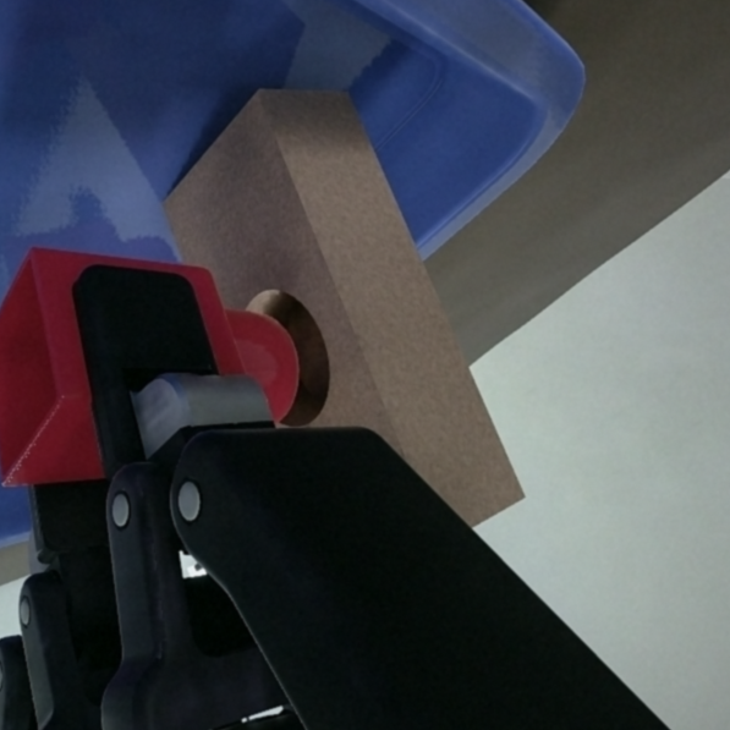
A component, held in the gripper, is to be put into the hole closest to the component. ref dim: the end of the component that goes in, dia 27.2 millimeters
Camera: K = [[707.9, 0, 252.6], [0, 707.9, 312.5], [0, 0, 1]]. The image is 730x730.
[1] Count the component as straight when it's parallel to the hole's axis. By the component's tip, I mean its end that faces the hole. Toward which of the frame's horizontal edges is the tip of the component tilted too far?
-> Toward the bottom edge

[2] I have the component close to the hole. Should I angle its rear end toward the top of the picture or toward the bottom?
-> Bottom
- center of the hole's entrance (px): (281, 358)
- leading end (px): (269, 372)
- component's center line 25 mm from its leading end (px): (172, 370)
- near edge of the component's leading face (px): (303, 364)
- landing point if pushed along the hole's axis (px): (283, 368)
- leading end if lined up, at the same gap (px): (267, 362)
